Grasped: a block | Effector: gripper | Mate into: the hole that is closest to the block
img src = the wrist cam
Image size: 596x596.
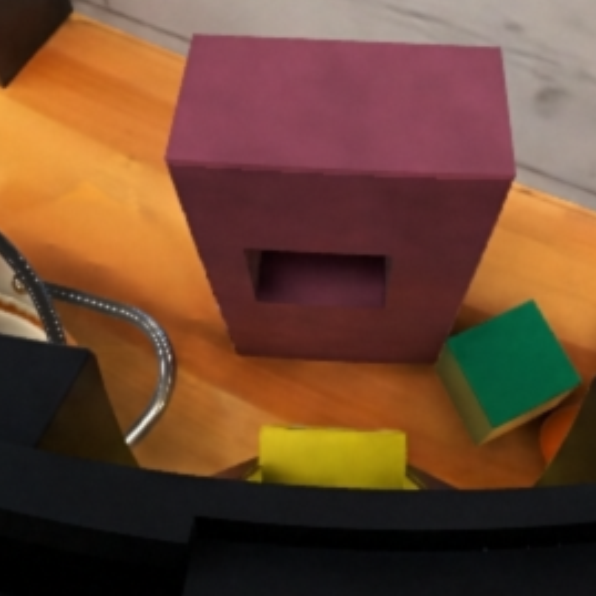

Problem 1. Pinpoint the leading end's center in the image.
[335, 428]
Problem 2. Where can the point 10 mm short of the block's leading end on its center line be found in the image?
[333, 472]
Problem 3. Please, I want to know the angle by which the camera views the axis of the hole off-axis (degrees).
67°
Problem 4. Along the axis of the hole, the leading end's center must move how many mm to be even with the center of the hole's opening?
34.7 mm
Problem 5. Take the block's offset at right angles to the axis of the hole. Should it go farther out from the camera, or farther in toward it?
Farther in toward the camera, 2.3 mm.
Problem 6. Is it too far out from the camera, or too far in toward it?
Too far out from the camera, 2.3 mm.
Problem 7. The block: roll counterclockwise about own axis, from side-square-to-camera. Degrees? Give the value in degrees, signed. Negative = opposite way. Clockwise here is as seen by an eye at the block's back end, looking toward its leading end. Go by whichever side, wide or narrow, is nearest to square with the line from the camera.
2
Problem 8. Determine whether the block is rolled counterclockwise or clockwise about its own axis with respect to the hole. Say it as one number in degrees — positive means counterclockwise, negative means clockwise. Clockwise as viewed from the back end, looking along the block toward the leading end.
1
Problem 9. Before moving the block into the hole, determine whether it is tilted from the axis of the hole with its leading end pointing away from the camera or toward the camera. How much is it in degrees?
toward, 13°
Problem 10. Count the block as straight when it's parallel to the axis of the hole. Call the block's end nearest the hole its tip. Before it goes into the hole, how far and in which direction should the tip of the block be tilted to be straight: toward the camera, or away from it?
13° away from the camera
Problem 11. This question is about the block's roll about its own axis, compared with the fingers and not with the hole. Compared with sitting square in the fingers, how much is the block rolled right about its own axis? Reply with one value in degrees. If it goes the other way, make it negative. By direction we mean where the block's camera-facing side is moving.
-2
